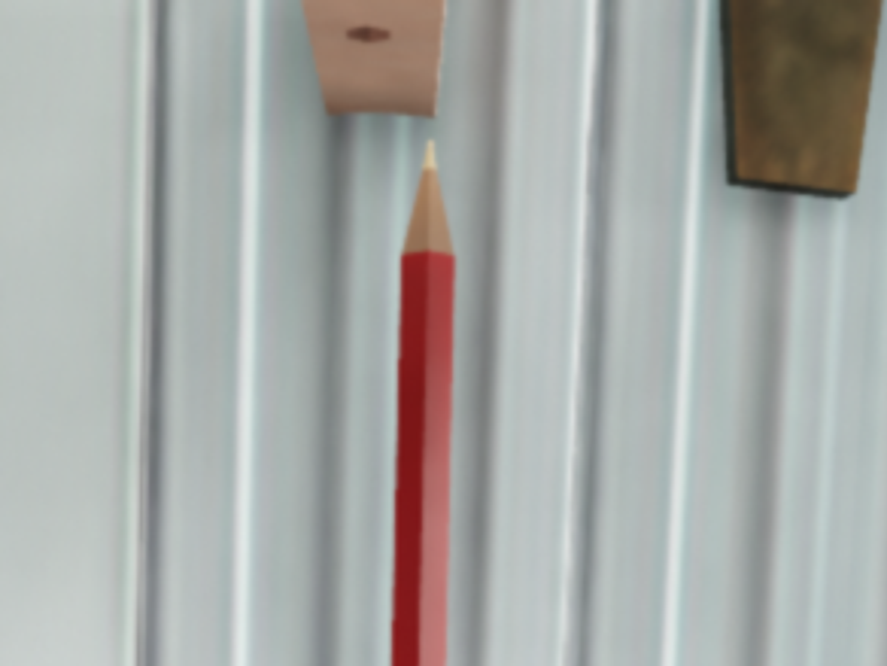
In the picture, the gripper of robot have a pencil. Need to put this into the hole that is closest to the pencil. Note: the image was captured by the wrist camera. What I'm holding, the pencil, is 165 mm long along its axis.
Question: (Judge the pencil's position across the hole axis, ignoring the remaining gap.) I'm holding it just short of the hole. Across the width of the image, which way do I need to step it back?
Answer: To the left.

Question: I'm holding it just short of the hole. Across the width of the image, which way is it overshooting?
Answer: To the right.

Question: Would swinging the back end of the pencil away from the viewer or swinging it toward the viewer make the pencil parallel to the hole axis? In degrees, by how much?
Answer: 7 deg away

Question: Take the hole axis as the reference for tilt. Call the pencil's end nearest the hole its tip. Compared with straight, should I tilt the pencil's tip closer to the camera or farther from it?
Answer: Closer to the camera.
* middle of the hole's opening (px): [368, 34]
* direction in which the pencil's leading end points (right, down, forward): [0.02, -1.00, 0.03]

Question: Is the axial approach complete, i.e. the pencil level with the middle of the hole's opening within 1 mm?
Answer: no
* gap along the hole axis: 13.6 mm
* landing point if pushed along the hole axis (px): [434, 35]
